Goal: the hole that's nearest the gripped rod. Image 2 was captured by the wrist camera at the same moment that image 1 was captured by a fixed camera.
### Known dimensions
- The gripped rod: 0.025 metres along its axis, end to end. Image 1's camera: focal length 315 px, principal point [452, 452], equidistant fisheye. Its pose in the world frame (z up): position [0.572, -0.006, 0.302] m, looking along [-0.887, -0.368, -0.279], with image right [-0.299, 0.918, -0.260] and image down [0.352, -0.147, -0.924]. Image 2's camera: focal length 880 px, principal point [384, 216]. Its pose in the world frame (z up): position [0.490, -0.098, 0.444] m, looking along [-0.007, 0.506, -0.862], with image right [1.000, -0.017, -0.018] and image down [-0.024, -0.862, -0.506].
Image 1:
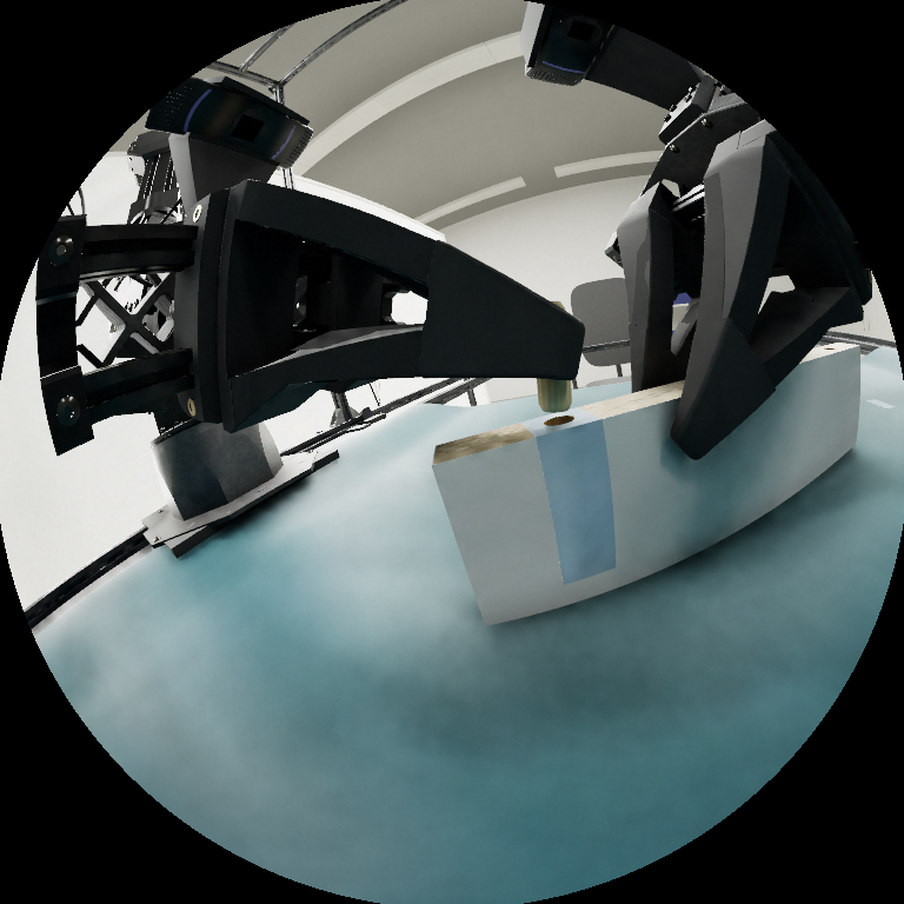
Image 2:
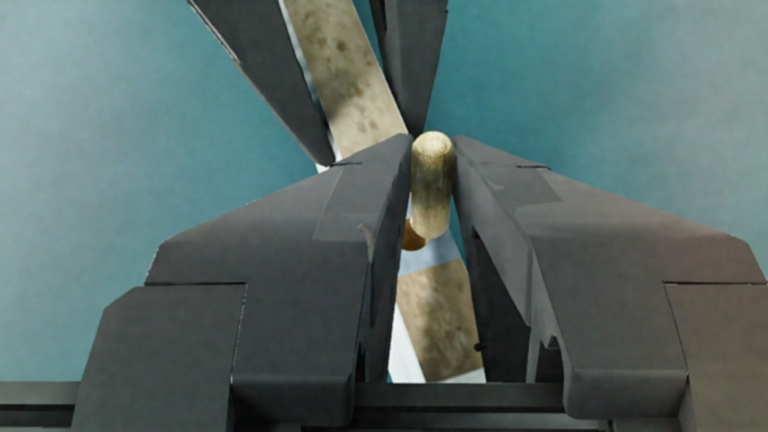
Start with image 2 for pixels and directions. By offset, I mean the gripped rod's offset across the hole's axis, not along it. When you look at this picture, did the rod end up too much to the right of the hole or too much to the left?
right
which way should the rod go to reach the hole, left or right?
left
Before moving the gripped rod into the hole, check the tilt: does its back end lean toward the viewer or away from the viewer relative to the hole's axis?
Away
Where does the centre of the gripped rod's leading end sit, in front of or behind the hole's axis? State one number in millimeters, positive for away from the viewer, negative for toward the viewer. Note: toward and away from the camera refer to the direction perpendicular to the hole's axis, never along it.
0.0
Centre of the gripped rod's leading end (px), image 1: [555, 409]
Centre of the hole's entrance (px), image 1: [559, 420]
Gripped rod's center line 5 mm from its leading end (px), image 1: [554, 388]
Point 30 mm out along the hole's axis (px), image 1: [532, 300]
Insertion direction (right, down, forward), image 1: [0.26, 0.92, 0.28]
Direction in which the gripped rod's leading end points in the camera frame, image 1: [0.13, 0.93, 0.34]
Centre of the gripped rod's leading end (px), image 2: [429, 226]
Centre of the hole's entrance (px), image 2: [410, 234]
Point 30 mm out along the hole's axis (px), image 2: [412, 154]
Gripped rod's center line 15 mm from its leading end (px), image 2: [431, 178]
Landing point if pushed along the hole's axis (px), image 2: [429, 235]
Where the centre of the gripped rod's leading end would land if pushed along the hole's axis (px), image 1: [558, 425]
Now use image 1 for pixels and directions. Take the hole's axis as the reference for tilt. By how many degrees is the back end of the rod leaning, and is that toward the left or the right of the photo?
8.2°, toward the right.
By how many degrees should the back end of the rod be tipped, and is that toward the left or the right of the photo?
8.2°, toward the left.
